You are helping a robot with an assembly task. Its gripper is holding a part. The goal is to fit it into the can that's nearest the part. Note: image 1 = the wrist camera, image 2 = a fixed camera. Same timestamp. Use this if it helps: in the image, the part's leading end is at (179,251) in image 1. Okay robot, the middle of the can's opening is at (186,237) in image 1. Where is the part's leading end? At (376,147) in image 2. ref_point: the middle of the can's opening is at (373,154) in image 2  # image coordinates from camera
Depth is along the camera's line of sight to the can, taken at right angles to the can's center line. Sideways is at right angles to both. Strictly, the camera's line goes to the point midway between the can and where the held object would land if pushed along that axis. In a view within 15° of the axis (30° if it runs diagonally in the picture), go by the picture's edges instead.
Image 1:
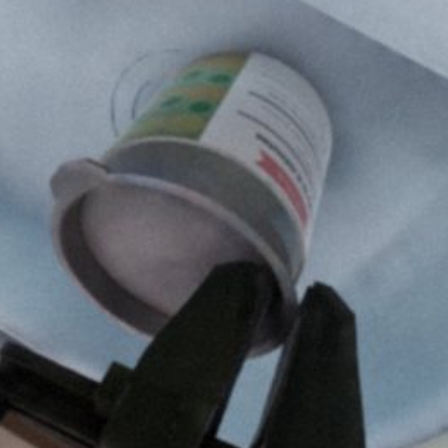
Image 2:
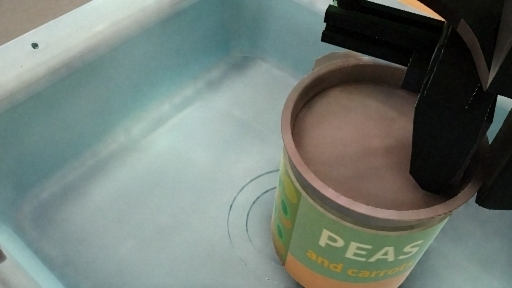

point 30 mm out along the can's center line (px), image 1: (141,323)
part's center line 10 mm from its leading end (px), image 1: (165,279)
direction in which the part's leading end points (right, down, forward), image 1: [0.39, -0.63, 0.67]
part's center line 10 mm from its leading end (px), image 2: (383,128)
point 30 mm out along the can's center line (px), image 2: (398,92)
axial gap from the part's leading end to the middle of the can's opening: 4.8 mm
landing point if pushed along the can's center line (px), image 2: (373,156)
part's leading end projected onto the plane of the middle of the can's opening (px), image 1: (185,239)
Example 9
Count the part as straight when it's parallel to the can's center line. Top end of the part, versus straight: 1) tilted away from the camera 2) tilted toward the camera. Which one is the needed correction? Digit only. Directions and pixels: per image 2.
1
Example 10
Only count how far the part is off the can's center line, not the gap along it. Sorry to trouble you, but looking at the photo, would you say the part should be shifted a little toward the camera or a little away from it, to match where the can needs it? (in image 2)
away
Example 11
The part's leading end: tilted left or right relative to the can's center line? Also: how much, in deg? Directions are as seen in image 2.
1 degree right
